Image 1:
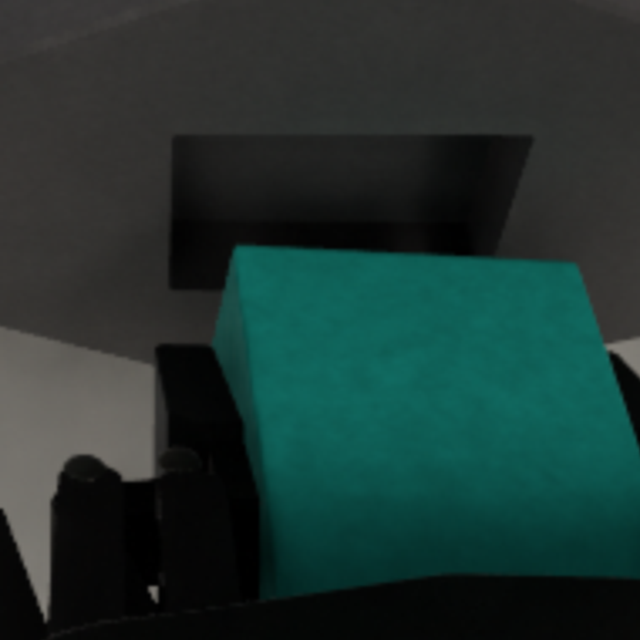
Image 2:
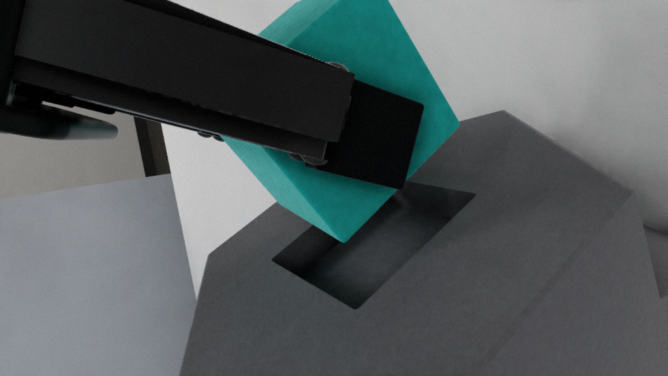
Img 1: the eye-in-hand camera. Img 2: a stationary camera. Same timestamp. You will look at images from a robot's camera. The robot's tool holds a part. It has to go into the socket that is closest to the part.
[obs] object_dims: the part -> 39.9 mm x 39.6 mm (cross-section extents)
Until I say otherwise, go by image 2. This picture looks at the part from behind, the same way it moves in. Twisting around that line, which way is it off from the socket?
Clockwise.

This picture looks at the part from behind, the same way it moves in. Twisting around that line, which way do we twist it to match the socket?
Counterclockwise.

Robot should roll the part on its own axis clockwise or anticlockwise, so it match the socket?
anticlockwise

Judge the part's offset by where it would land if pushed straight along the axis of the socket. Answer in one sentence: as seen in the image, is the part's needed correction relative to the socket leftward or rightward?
Its needed correction is leftward.

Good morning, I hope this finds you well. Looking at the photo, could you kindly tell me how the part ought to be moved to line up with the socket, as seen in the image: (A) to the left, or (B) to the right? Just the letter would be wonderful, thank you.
A

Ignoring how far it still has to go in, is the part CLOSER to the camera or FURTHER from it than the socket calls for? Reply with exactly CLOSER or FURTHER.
FURTHER

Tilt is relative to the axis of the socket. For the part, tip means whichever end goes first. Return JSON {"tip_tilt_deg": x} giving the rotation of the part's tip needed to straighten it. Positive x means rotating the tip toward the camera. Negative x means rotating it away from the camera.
{"tip_tilt_deg": 3}

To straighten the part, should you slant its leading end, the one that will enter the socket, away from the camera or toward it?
toward

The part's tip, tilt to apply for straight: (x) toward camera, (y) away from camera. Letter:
x

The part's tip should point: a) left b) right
a

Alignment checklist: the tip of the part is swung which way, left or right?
right

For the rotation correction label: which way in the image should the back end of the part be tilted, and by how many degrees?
Right, 9°
